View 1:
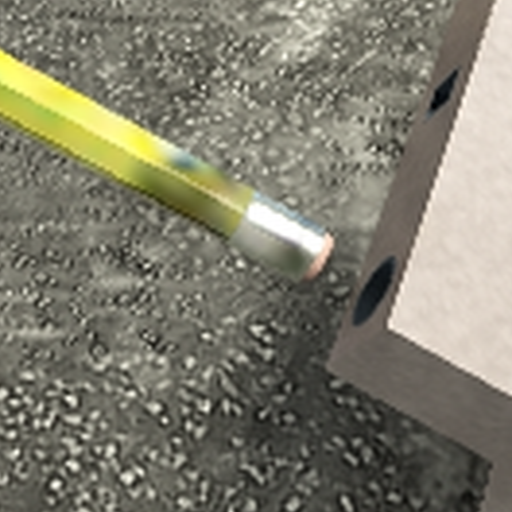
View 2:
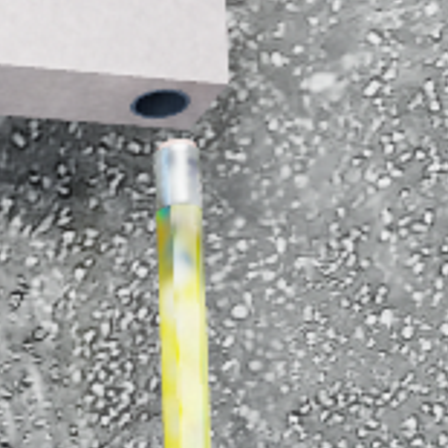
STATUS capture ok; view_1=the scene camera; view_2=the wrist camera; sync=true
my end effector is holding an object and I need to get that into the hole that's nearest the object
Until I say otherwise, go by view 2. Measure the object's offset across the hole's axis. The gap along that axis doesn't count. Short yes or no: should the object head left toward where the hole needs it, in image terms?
Yes
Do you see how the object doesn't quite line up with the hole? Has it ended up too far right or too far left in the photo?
It's ended up too far right.
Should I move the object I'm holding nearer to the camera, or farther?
I should move it farther.
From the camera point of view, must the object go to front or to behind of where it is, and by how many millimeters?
To behind, 2 mm
